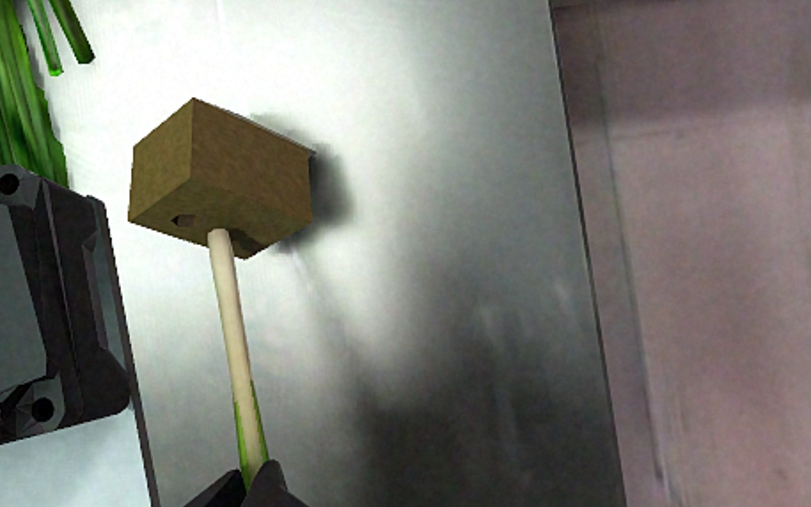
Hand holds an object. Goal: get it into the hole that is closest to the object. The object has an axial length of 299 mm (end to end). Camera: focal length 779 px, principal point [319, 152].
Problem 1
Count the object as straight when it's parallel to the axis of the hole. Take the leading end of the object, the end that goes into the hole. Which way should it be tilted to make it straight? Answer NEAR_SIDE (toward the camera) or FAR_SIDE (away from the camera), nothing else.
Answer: FAR_SIDE
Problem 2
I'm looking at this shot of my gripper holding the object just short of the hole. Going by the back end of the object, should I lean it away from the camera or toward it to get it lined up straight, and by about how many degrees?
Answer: Toward the camera, 2.8°
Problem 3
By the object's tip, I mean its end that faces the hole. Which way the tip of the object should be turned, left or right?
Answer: It should be turned to the right.
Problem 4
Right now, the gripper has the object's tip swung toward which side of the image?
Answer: Left
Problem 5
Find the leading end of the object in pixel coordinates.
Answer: [217, 229]
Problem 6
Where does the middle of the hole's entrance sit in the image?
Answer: [186, 221]
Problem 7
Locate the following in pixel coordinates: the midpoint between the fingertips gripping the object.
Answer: [259, 487]
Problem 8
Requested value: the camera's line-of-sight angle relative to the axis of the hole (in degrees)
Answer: 61.4°
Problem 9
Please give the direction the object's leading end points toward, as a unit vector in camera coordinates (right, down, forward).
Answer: [-0.21, -0.85, 0.48]
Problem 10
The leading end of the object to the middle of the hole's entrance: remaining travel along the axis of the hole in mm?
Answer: 3 mm
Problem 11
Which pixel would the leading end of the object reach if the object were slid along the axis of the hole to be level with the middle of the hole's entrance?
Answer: [217, 220]
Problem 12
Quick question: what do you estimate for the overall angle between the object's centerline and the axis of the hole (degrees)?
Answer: 9.5°
